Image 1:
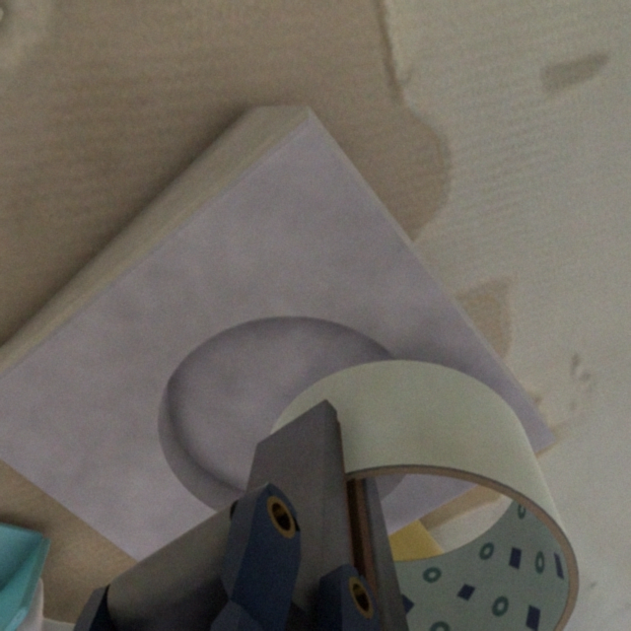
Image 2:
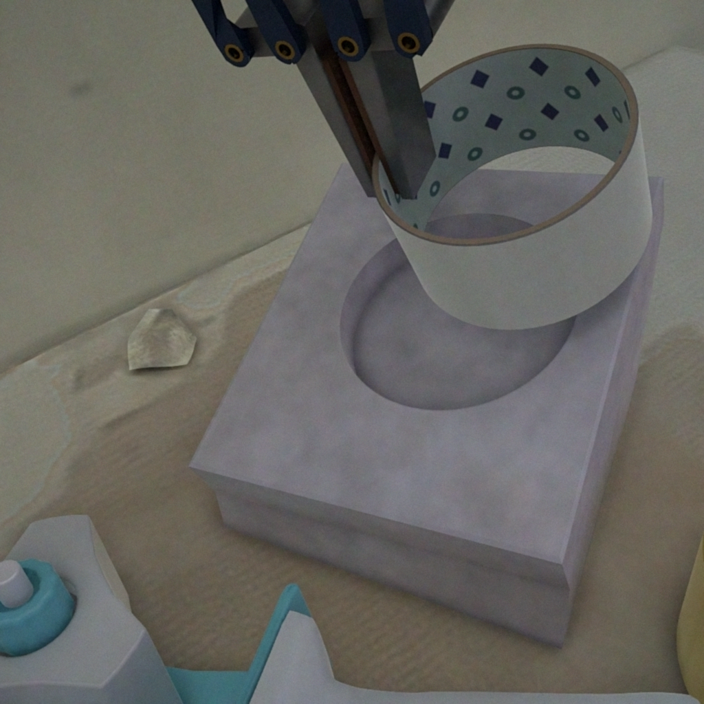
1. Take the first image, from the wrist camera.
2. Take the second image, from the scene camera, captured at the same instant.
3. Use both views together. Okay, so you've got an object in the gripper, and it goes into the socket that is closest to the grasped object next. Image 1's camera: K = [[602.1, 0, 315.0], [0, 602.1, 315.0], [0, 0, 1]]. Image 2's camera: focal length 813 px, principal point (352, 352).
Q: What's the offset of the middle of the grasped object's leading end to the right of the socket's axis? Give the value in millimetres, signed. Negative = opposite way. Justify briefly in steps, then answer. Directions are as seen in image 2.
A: Leading end at (527, 230), socket at (454, 304)
Gap along the axis ≈ 15.7 mm
Pushed straight in, it lands at (533, 259)
Its miss has a component of 88.3 px right
Scale that way ≈ 2.85 px/mm
Offset = 88.3 / 2.85 = 31.0 mm
Answer: 31.0

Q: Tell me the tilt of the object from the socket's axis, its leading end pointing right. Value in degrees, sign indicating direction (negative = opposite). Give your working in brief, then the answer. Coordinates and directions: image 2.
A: Leading end at (527, 230)
30 mm back along its center line: (507, 170)
If it were straight, that would be at (513, 166)
The difference has a component of 7.0 px left
At about 3.29 px/mm, that's 7.0 / 3.29 = 2.1 mm
Its rear end leans asin(2.1 / 30) = 4° that way, so its leading end points right
Answer: 4

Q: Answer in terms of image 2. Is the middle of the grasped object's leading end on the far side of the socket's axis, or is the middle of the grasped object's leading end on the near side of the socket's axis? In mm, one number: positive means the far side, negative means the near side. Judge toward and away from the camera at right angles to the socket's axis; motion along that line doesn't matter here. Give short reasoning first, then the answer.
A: Image 2: leading end at (527, 230), socket at (454, 304)
Image 1: leading end at (395, 472), socket at (290, 433)
Let g be the gap along the axis, d the offset away from image 2's camera, and s the offset to the right in image 2
s ≈ 30.9 mm
In image 2 it looks 15.5 mm out along the axis: 0.63 g + 0.77 d - 0.07 s = 15.5
In image 1 it looks 10.9 mm out along the axis: 0.62 g - 0.74 d + 0.28 s = 10.9
Solving: g = 15.7 mm, d = 10.1 mm
Answer: 10.1
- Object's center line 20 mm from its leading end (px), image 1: (399, 521)
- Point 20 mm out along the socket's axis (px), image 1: (289, 475)
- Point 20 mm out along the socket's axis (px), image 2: (441, 269)
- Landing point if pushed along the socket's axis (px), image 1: (388, 439)
